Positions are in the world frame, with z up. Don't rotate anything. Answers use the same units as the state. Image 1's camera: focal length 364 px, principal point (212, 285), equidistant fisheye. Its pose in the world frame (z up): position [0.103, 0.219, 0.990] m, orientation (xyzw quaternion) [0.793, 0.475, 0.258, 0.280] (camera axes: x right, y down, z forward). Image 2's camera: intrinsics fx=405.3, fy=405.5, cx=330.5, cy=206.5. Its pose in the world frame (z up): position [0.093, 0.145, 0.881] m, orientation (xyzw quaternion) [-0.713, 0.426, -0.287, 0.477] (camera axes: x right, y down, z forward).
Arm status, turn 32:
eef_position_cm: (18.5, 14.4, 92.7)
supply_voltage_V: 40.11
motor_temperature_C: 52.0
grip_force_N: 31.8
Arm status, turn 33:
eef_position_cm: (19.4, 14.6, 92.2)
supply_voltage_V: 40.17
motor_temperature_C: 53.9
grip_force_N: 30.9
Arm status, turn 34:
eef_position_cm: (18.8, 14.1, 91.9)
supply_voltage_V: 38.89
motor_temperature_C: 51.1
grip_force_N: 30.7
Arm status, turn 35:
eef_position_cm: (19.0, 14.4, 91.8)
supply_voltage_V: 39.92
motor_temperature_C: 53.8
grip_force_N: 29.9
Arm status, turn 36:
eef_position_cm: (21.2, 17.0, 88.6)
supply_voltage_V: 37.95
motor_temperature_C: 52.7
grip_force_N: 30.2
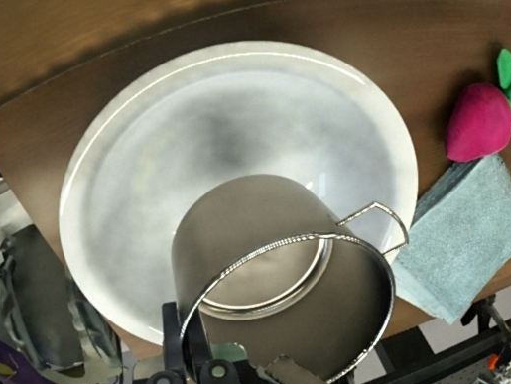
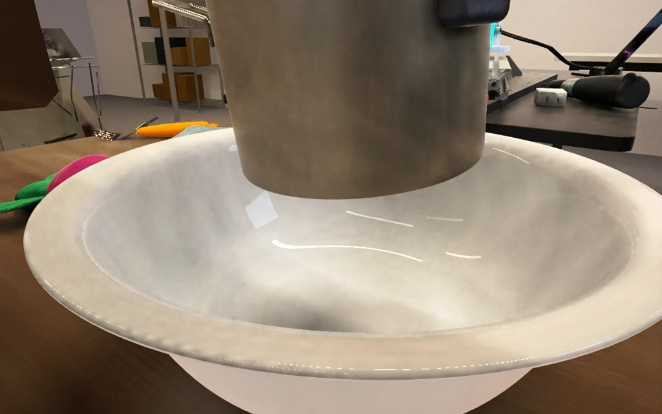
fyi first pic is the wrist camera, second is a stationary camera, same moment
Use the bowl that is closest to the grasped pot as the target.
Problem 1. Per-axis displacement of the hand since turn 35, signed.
(2.2, 2.6, -3.2)
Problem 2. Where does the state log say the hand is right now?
(21.2, 17.0, 88.6)
